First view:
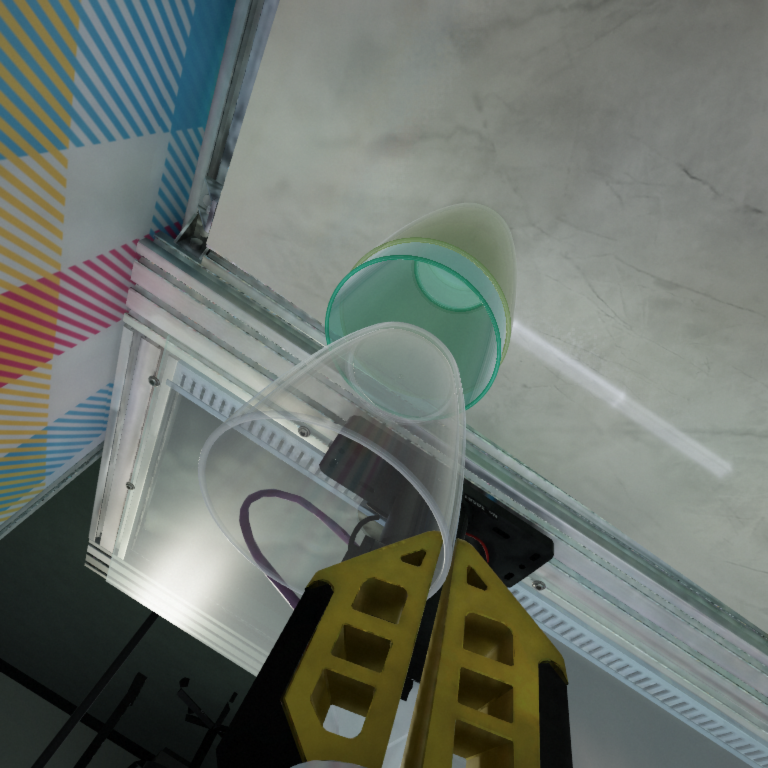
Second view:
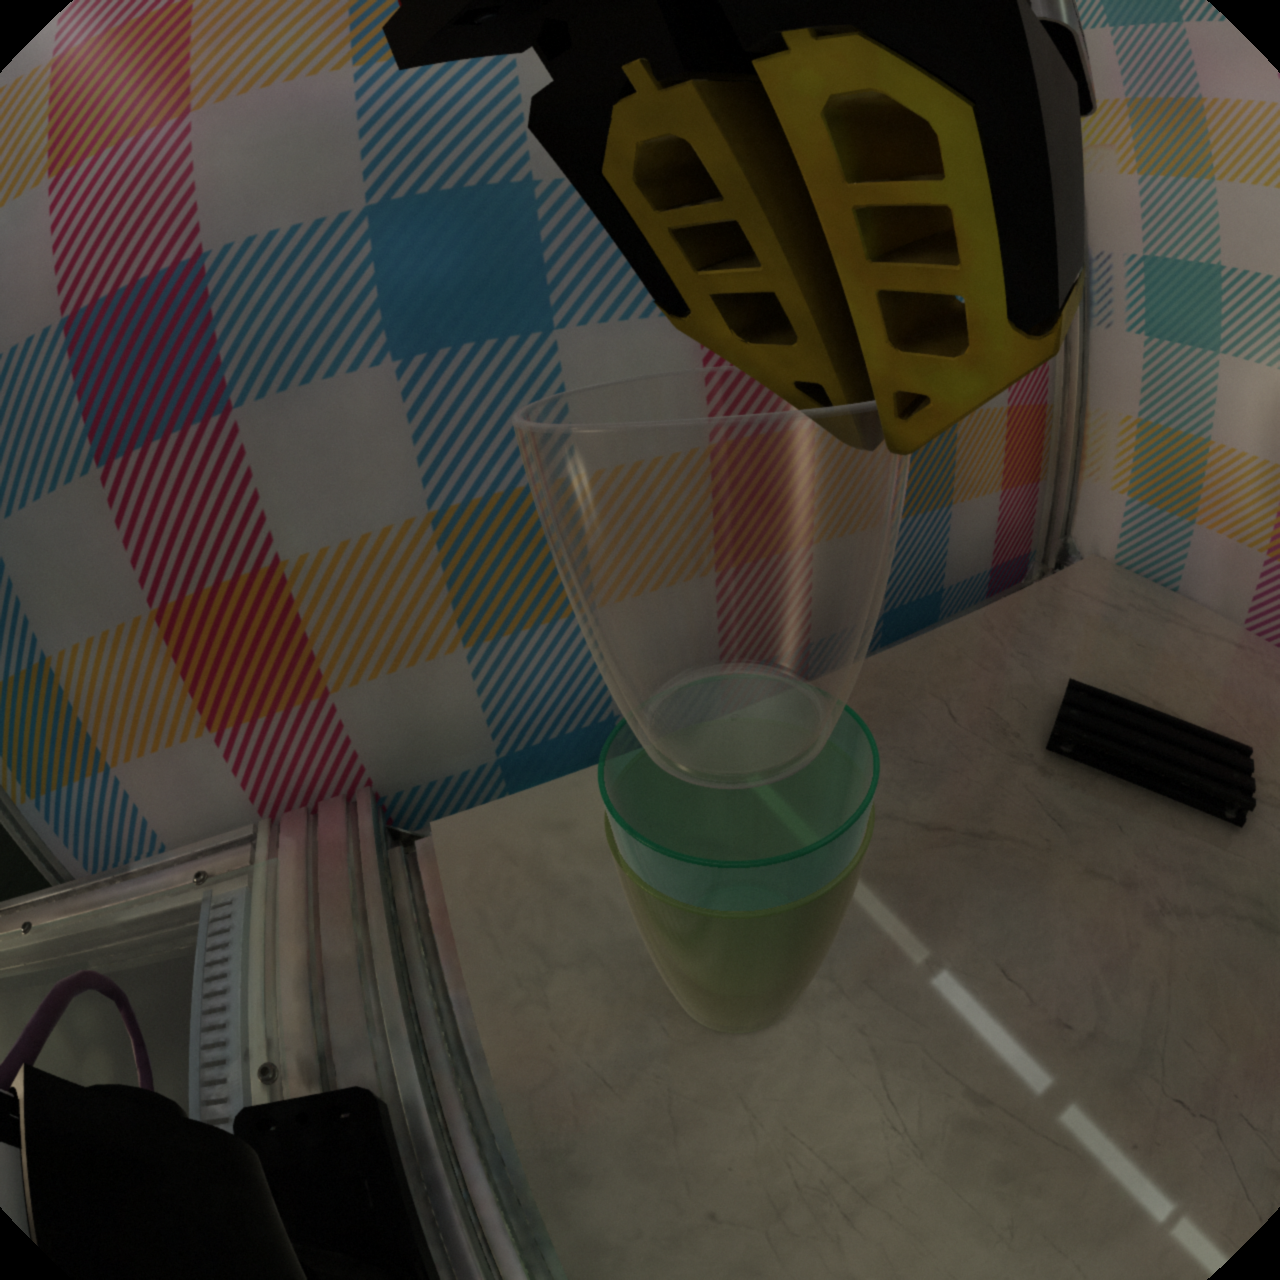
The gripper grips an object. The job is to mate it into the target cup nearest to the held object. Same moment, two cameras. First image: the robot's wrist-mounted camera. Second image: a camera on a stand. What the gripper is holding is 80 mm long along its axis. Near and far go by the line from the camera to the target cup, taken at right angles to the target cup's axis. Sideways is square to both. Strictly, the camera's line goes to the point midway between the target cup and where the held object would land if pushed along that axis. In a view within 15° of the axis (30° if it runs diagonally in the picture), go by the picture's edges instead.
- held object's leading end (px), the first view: (402, 374)
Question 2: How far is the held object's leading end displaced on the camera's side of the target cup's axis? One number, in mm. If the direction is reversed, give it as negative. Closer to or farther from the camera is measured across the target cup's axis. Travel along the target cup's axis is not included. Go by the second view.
5.3
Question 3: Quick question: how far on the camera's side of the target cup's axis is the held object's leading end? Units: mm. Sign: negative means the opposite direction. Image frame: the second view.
5.3
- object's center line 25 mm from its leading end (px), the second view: (730, 635)
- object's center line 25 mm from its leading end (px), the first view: (381, 410)
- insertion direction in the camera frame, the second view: [0.12, 0.85, 0.51]
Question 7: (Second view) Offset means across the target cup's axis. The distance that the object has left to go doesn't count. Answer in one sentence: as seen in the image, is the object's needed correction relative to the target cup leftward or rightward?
Its needed correction is rightward.
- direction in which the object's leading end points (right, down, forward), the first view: [0.32, -0.53, 0.78]
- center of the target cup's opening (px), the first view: (408, 345)
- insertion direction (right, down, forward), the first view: [0.32, -0.52, 0.79]
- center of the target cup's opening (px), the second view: (738, 753)
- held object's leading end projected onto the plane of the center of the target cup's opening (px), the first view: (412, 356)
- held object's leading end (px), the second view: (734, 722)
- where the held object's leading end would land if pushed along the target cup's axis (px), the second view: (736, 767)
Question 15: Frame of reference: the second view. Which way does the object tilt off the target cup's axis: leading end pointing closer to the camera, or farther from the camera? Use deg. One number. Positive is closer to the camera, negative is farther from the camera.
0
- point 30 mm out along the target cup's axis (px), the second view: (735, 661)
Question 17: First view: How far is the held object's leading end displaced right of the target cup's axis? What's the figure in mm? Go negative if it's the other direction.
4.0
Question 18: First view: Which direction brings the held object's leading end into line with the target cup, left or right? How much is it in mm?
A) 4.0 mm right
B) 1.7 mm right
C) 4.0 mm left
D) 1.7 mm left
C
